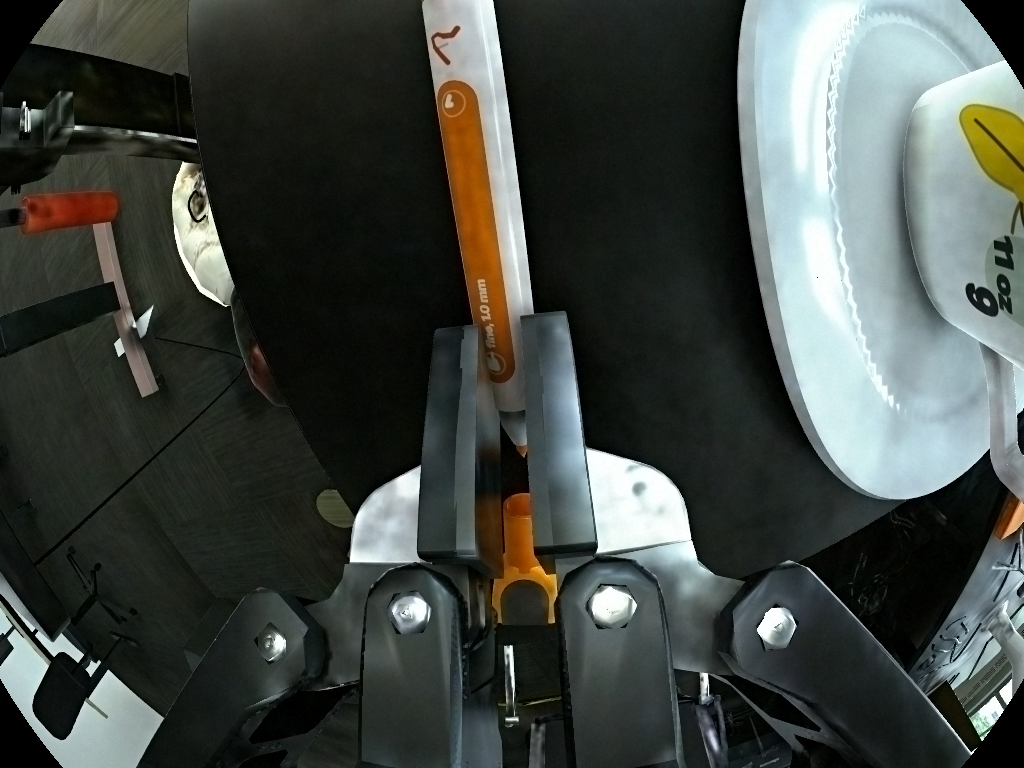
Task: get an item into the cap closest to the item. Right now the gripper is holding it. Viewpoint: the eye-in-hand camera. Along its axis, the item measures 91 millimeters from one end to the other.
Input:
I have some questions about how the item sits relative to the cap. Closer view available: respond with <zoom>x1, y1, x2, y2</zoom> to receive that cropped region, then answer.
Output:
<zoom>370, 330, 660, 620</zoom>
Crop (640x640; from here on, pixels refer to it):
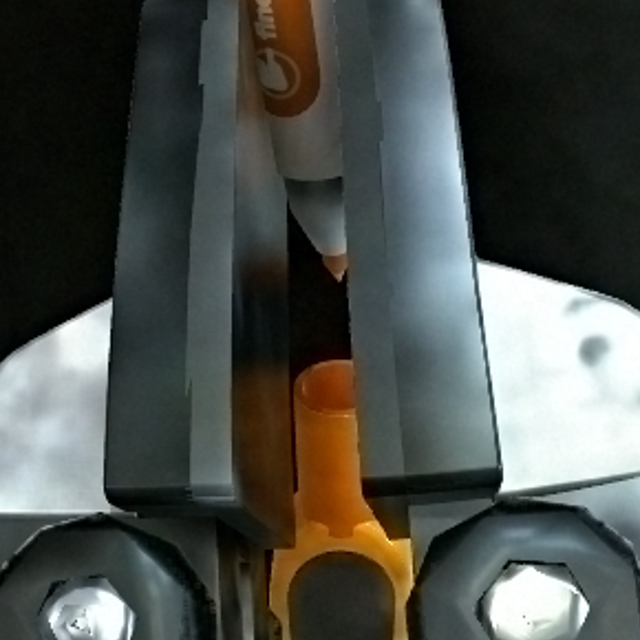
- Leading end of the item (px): [339, 282]
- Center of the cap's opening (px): [340, 386]
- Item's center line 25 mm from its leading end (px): [306, 54]
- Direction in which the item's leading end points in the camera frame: [0.13, 0.84, 0.52]
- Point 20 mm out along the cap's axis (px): [337, 225]
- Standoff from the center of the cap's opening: 16.0 mm
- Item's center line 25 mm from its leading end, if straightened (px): [335, 30]
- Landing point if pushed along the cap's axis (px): [341, 410]
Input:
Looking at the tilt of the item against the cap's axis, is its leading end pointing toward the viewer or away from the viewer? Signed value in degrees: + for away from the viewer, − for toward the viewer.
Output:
11
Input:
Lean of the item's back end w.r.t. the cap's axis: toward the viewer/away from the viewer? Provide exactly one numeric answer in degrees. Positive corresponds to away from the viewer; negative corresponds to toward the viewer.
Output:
-11
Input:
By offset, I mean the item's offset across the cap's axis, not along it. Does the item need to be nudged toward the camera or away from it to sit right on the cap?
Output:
Away from it
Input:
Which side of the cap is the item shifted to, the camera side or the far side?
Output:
The camera side, 4.3 mm.
